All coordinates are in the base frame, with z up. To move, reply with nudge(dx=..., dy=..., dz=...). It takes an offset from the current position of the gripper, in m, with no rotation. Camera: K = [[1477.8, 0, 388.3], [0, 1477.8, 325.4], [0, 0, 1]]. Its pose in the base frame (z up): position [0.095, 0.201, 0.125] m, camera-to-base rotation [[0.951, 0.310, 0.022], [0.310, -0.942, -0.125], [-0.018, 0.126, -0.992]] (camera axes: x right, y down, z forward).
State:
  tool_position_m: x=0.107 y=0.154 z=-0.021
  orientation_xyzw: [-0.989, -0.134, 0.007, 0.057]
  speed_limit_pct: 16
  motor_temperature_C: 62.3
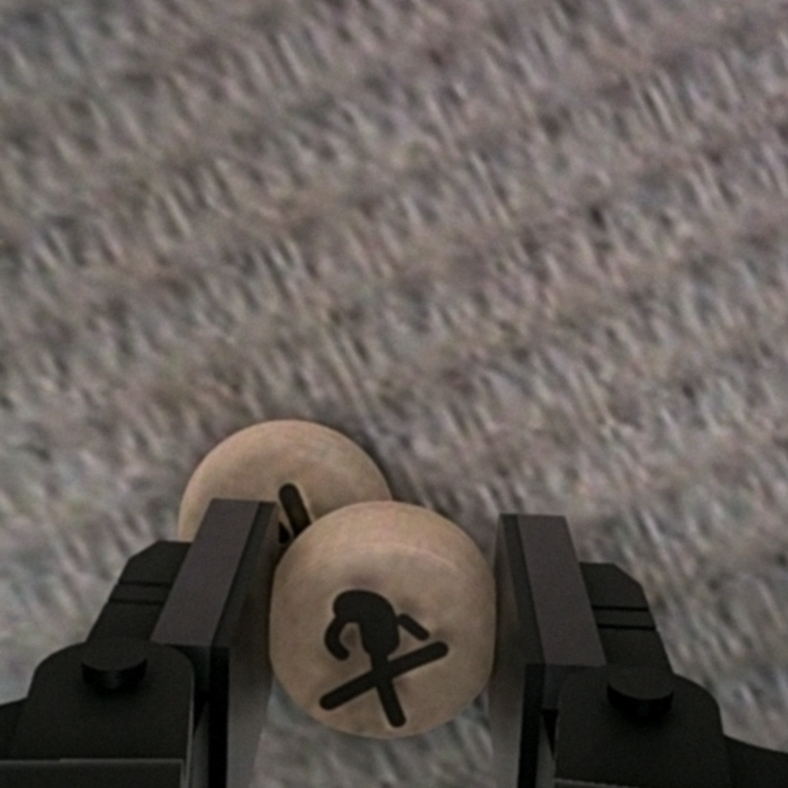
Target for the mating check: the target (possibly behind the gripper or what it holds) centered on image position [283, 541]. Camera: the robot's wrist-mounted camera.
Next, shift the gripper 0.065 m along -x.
nudge(dx=-0.065, dy=0.000, dz=0.000)
